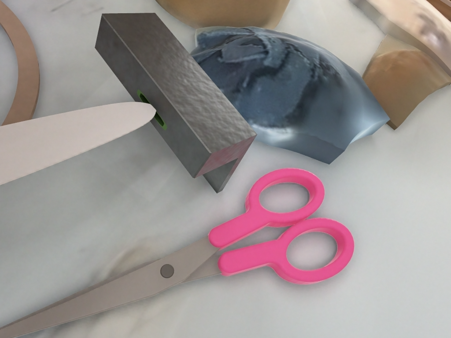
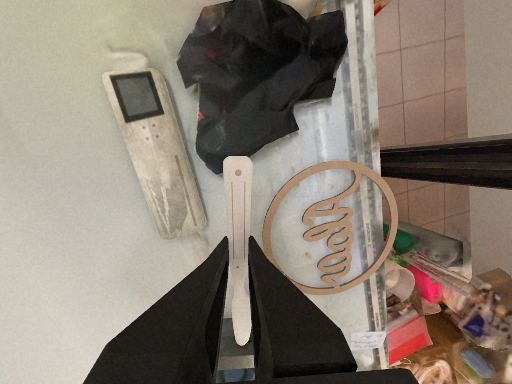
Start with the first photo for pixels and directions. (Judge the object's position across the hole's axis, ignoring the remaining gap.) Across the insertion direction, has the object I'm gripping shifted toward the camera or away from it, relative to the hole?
It has shifted toward the camera.

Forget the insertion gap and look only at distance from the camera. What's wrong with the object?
Too close to the camera.

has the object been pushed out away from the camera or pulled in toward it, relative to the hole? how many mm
pulled in toward the camera, 3.8 mm

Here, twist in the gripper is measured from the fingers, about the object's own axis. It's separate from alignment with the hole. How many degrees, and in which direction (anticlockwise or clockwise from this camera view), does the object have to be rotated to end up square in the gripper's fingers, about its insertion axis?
7°, clockwise

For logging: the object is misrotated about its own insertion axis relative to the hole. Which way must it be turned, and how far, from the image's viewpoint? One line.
clockwise 6 degrees

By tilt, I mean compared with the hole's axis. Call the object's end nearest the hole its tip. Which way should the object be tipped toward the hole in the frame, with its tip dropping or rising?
dropping

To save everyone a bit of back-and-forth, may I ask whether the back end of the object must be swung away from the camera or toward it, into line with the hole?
Away
